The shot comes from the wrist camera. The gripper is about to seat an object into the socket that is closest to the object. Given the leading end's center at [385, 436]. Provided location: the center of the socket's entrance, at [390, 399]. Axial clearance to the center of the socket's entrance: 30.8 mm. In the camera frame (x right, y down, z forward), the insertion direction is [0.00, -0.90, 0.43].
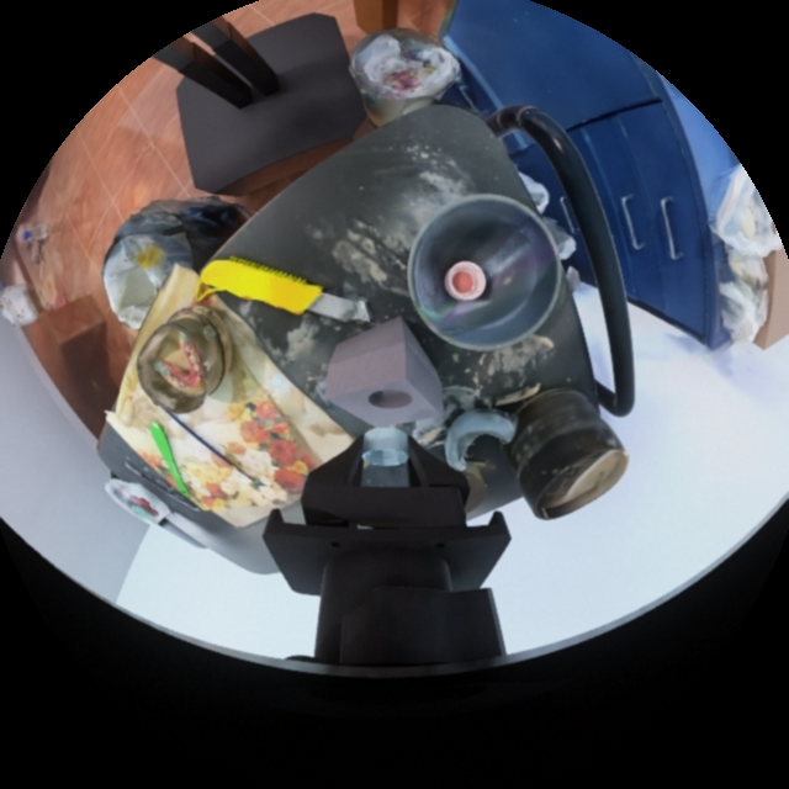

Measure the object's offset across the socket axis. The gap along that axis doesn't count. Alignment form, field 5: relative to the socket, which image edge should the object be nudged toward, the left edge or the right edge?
Right edge
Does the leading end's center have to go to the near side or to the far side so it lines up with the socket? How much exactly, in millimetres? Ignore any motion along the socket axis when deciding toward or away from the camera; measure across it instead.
Unclear from this view: probably between 3.0 mm to the far side and 13.0 mm to the far side. A closer look or another angle would help.
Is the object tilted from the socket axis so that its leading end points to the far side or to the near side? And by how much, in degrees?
Far side, 9°
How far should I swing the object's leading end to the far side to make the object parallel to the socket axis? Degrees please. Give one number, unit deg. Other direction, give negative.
-9
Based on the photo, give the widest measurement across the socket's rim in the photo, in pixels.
44 px
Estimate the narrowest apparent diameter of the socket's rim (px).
19 px
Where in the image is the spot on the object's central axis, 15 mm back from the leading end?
[385, 456]
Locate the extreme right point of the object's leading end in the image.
[407, 436]
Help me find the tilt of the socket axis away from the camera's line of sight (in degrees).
65°
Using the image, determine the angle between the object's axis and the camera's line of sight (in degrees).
64°
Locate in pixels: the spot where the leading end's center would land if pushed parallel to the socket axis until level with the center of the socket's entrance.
[386, 396]
